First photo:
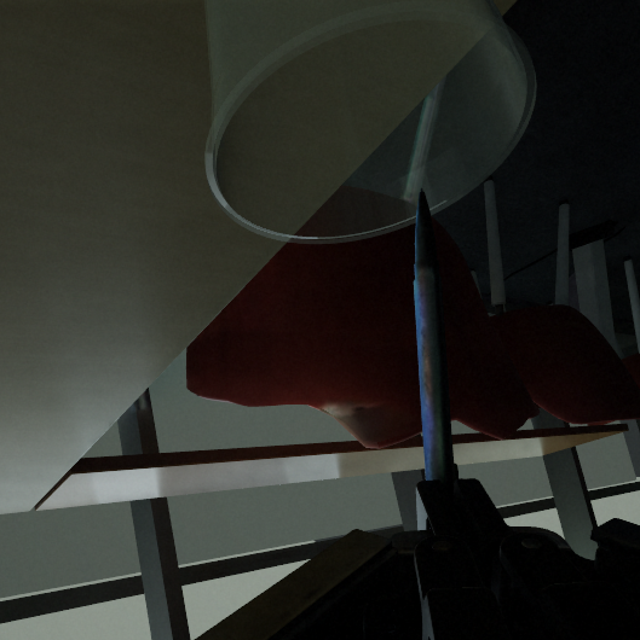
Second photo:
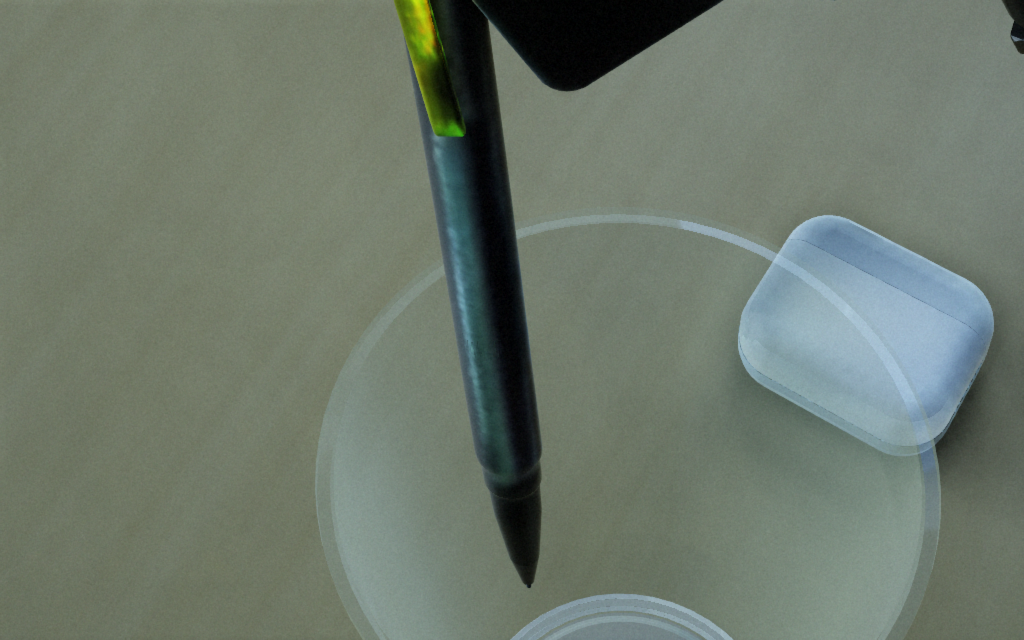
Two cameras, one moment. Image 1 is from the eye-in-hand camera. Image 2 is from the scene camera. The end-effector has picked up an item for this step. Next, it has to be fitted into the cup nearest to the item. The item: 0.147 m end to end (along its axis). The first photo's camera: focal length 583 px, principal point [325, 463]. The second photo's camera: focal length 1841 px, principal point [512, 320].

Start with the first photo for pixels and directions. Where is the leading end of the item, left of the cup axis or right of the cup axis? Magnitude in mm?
right, 12.9 mm
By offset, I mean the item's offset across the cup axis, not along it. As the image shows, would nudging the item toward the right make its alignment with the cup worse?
Yes
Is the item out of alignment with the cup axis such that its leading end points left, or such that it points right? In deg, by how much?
right, 10°
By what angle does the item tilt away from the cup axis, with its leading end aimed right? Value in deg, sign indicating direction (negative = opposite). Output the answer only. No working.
10
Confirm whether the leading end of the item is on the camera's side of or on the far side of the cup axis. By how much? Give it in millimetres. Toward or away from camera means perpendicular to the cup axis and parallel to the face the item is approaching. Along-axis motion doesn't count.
far side, 21.3 mm
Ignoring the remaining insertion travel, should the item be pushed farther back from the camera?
No.
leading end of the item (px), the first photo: [421, 188]
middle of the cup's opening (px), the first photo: [369, 156]
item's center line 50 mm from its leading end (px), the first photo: [430, 338]
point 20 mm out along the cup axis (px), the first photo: [384, 217]
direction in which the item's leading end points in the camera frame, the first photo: [-0.04, -0.99, 0.11]
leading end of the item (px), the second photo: [529, 586]
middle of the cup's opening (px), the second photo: [625, 465]
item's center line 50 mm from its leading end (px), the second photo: [490, 353]
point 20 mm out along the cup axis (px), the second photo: [627, 396]
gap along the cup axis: 2.4 mm
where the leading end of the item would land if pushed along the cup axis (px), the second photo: [529, 593]
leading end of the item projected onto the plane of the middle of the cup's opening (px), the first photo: [419, 181]
